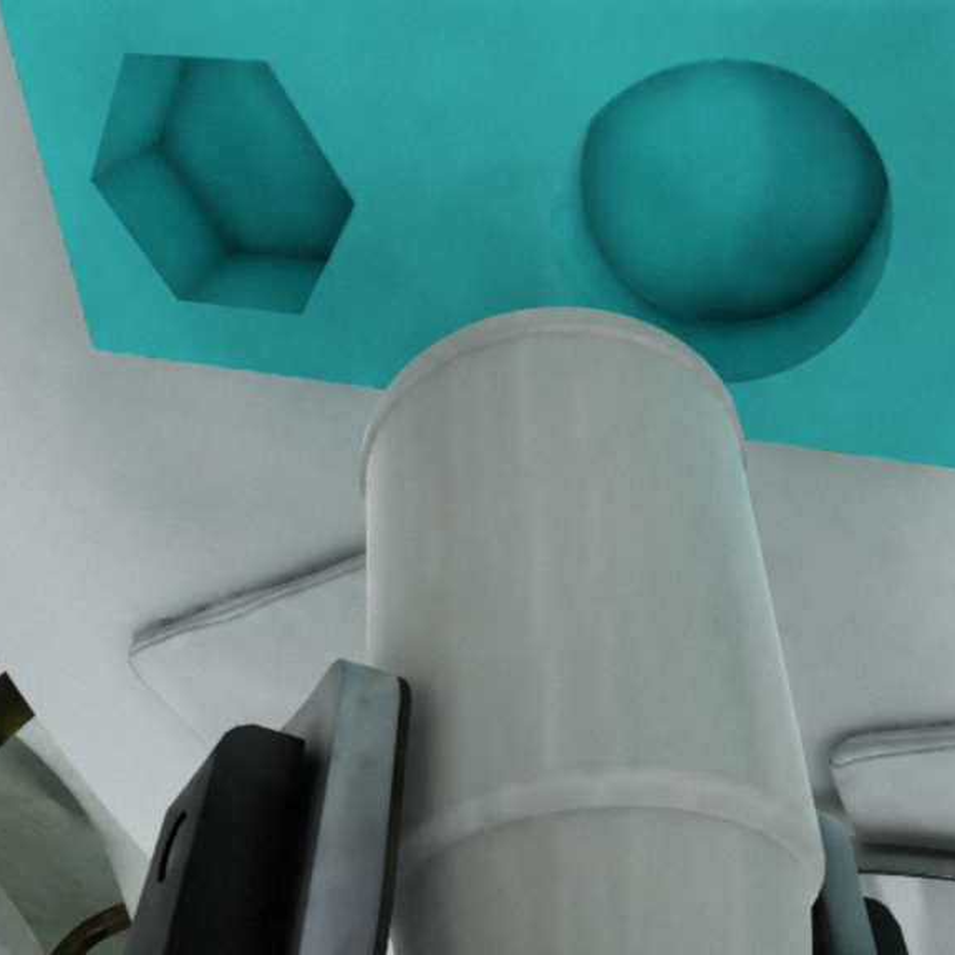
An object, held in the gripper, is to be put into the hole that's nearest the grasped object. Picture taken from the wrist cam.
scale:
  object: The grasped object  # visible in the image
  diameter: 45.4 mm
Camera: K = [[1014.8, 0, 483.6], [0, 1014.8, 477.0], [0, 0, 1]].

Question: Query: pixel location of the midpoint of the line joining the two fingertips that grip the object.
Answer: [563, 750]
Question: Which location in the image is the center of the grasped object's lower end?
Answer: [550, 471]
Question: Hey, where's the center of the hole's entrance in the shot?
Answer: [713, 236]
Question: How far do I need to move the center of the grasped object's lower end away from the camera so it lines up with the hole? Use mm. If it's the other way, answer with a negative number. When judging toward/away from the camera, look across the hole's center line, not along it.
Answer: -17.2
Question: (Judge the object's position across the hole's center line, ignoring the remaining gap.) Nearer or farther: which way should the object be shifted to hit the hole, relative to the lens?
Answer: Nearer
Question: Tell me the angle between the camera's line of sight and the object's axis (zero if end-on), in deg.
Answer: 40.3
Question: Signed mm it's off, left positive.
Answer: 9.5 mm
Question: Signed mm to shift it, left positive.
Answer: -9.5 mm
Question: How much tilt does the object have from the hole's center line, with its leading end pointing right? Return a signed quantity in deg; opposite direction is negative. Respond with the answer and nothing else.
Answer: -18.0
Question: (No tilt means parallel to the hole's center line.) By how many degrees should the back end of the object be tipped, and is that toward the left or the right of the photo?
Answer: 18.0°, toward the left.
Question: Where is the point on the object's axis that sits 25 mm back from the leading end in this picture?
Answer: [568, 631]
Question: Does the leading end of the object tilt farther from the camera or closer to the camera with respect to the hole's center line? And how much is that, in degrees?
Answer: 0.7° closer
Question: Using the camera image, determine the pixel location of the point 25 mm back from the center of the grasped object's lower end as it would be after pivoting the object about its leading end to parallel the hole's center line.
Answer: [492, 611]
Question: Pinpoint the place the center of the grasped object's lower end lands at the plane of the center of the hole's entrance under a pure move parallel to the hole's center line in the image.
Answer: [613, 320]
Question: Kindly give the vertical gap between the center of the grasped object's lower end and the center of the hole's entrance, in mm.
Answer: 40.4
